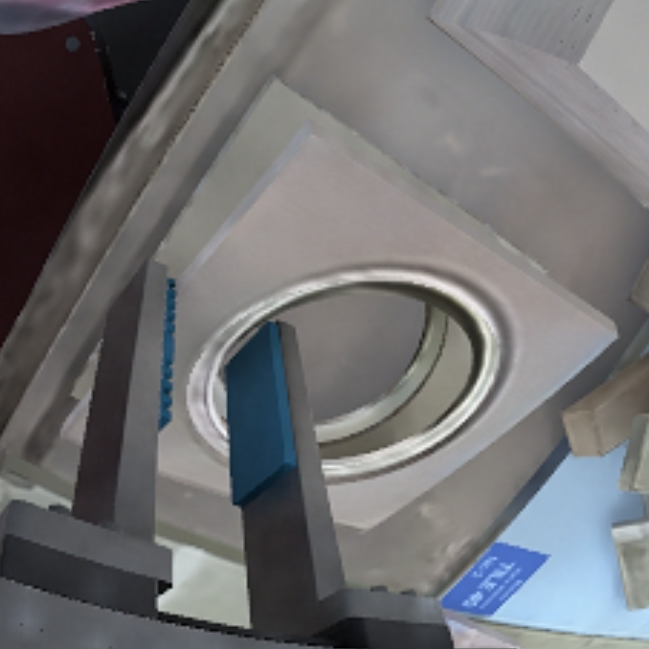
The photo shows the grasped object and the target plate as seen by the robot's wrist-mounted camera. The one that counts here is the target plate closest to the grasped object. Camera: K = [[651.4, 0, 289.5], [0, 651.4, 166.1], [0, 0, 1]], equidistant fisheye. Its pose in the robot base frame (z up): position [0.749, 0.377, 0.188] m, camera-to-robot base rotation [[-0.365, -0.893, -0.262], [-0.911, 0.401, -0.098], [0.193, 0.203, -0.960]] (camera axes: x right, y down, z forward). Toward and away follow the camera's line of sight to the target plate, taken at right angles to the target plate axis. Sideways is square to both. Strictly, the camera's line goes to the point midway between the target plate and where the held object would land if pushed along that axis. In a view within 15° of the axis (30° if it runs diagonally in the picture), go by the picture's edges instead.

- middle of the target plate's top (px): (322, 337)
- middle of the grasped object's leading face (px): (345, 386)
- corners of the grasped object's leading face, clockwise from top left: (308, 118), (614, 322), (362, 522), (62, 424)
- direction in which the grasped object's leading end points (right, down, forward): [-0.10, -0.50, 0.86]
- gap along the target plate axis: 32 mm
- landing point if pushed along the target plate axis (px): (320, 339)
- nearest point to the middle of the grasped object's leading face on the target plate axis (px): (348, 384)
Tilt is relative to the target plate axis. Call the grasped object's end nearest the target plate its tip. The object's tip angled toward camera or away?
toward
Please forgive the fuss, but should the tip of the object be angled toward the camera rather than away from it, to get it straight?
No
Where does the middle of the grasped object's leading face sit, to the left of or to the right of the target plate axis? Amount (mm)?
1 mm left
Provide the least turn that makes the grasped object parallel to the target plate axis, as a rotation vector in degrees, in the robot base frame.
[11, 15, 0]
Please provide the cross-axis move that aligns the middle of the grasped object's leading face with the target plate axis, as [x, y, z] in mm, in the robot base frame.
[0.1, -0.9, 0.0]
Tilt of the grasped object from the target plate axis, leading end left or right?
right
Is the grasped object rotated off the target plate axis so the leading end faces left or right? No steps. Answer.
right
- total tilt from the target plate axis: 18.6°
